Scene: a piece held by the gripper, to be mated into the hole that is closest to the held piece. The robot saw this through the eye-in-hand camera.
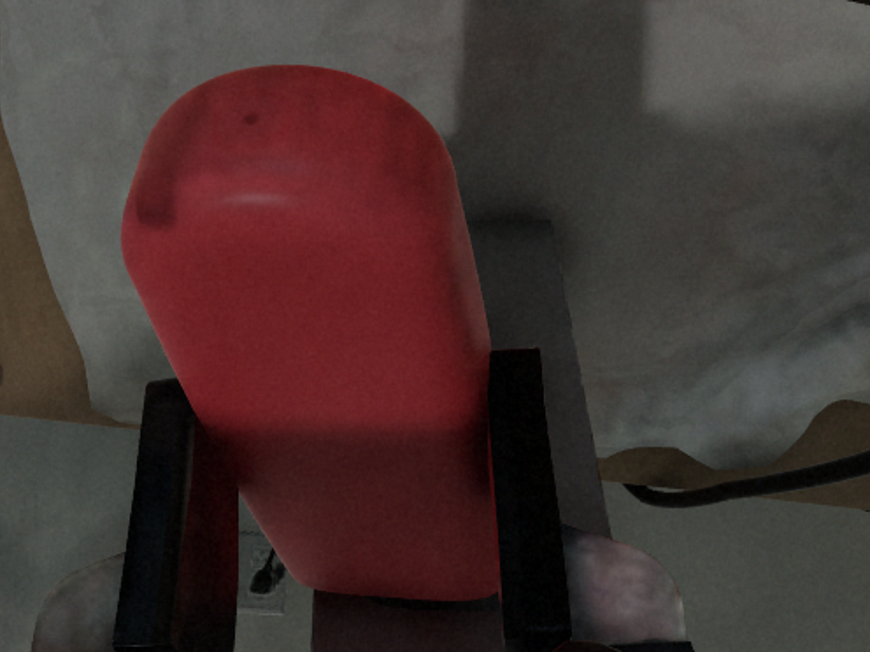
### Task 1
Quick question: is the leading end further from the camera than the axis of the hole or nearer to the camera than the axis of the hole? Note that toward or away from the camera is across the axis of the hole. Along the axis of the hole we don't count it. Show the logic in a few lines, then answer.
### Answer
Leading end at (396, 546), hole at (464, 560)
Gap along the axis ≈ 8.0 mm
Pushed straight in, it lands at (395, 565)
Its miss has a component of 14.8 px nearer to the camera
Scale that way ≈ 4.47 px/mm
Offset = 14.8 / 4.47 = 3.3 mm
Final answer: Nearer

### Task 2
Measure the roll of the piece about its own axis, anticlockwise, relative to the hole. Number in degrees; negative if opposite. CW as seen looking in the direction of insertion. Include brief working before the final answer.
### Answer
Across its leading end, its midline runs from (290, 540) to (508, 552)
Matched to the hole, that would run from (289, 551) to (508, 540)
So it's rolled about 7° clockwise
Final answer: -7

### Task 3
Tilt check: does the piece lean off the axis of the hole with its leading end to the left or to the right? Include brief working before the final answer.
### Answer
Leading end at (396, 546)
50 mm back along its center line: (353, 419)
If it were straight, that would be at (406, 382)
The difference has a component of 45.6 px to the left
At about 6.91 px/mm, that's 45.6 / 6.91 = 6.6 mm
Its back end leans asin(6.6 / 50) = 8° that way, so its leading end points to the right
Final answer: Right

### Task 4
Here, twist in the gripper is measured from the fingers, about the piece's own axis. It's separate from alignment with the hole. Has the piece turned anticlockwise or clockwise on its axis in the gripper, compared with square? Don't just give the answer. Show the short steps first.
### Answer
Across its leading end, its midline runs from (290, 540) to (508, 552)
Square in the fingers, that would run from (289, 552) to (508, 539)
So it's rolled about 7° clockwise
Final answer: Clockwise

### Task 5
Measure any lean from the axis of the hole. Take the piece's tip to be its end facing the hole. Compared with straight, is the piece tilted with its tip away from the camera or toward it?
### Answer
It's tilted with its tip away from the camera.

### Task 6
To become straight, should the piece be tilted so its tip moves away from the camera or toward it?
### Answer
It should be tilted so its tip moves toward the camera.

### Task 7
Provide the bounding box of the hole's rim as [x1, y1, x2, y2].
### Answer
[356, 513, 576, 611]

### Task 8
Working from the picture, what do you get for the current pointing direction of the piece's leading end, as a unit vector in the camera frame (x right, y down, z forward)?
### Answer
[0.20, 0.49, 0.85]

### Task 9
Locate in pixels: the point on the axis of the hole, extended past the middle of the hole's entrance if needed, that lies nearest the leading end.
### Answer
(468, 541)
